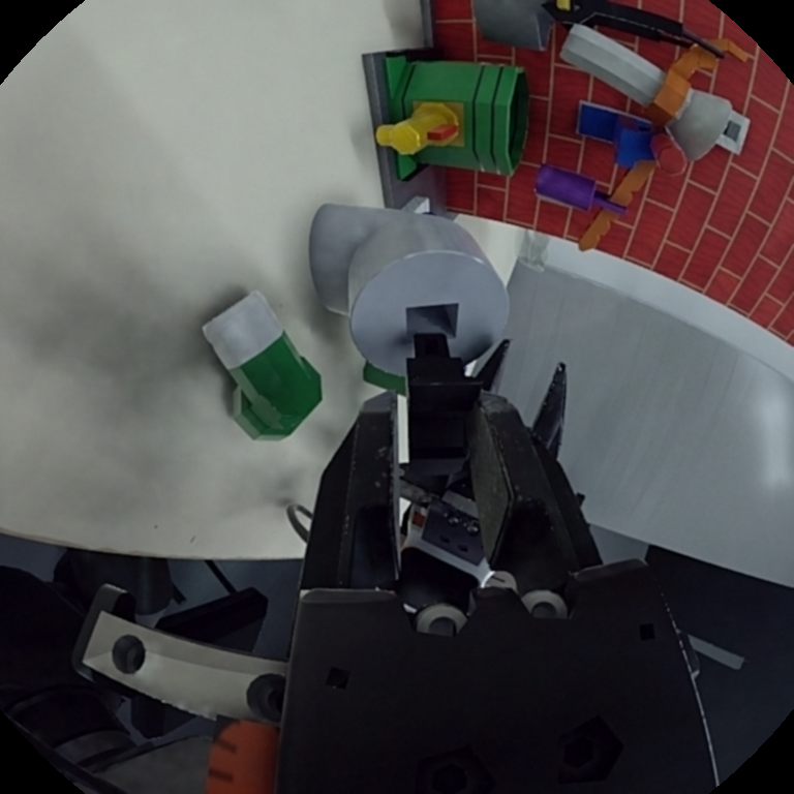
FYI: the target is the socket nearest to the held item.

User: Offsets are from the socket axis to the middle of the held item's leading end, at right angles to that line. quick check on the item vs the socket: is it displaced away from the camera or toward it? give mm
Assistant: away from the camera, 4.6 mm
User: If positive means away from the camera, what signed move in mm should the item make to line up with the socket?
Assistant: -4.6 mm
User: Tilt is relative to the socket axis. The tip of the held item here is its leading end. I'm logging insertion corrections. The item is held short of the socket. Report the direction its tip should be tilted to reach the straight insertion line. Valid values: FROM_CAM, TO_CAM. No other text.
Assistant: TO_CAM
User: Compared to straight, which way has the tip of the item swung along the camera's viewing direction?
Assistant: Away from the camera
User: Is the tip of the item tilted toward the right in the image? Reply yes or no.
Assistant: yes
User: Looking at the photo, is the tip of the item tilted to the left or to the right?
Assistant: To the right.
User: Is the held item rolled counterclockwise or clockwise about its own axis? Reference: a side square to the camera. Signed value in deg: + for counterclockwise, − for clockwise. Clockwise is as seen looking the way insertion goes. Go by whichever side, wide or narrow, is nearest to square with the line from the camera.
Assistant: -8
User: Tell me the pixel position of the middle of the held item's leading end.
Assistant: (428, 340)
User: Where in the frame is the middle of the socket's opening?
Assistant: (432, 323)
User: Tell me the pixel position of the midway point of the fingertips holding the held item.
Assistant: (435, 383)
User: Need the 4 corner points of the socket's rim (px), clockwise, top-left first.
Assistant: (405, 307), (459, 302), (455, 338), (407, 343)
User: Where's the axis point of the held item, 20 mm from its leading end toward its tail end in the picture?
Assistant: (433, 378)
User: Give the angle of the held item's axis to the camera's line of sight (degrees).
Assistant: 39
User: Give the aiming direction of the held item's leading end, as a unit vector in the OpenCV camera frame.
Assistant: [-0.01, -0.74, 0.67]
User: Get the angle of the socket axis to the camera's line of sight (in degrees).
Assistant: 41
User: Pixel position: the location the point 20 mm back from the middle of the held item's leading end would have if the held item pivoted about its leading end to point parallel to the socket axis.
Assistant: (439, 380)
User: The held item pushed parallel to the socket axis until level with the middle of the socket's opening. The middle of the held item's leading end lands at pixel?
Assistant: (426, 334)
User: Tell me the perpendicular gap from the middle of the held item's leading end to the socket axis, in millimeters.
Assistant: 5.5
